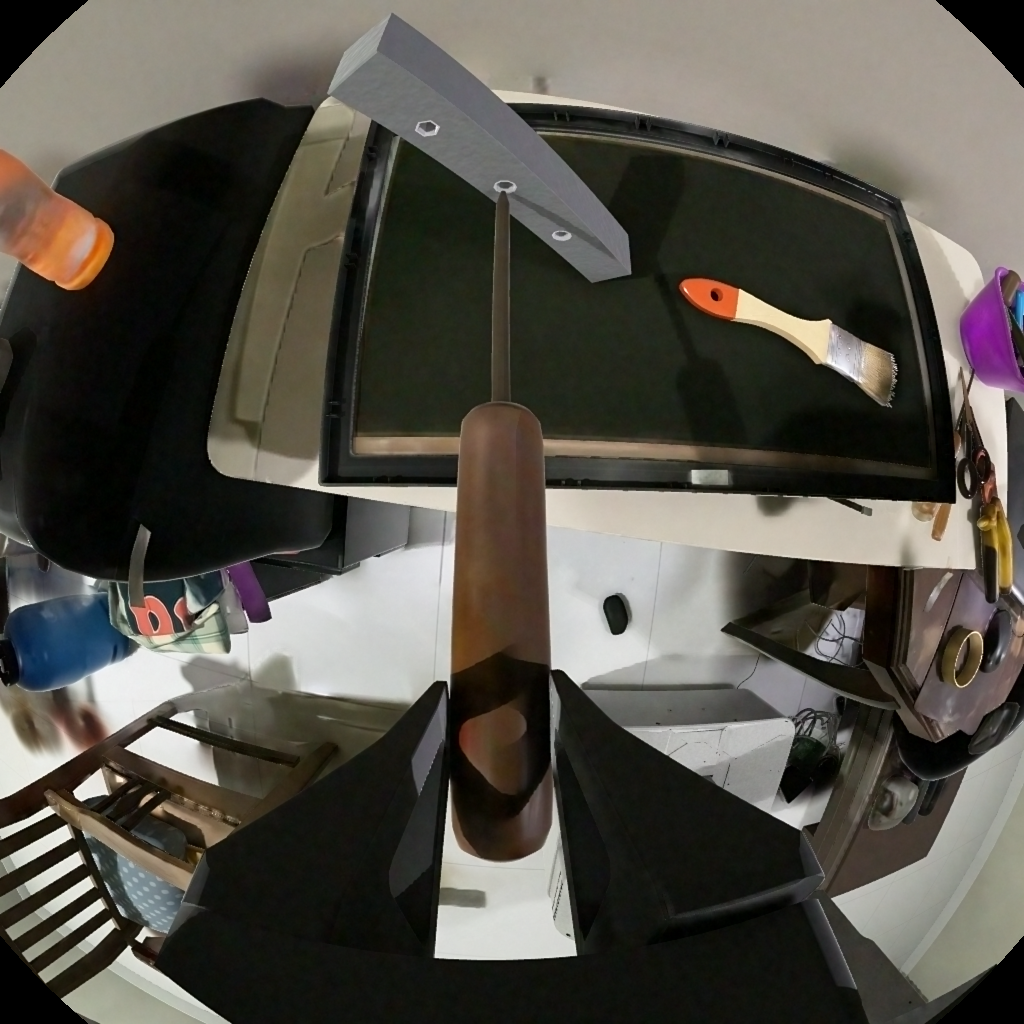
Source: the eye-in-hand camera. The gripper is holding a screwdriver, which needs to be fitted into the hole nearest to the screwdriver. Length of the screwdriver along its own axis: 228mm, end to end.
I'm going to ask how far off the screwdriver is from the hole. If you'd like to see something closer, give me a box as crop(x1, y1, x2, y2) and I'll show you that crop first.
crop(470, 150, 570, 250)
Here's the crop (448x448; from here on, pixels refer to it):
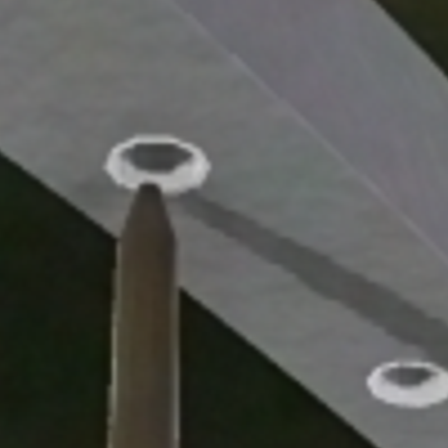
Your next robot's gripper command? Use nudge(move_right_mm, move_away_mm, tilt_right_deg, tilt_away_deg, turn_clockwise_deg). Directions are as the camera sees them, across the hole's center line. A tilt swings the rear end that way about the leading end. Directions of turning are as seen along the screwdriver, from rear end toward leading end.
nudge(0.7, -1.5, -1, 15, 0)
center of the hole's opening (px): x=157, y=166
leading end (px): x=148, y=191
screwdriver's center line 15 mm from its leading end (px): x=147, y=283
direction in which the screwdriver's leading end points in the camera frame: [0.00, -0.97, 0.26]
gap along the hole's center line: 2.0 mm
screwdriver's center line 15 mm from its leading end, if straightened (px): x=143, y=313
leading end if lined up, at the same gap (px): x=157, y=181
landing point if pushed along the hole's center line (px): x=149, y=175
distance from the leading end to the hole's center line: 1.7 mm
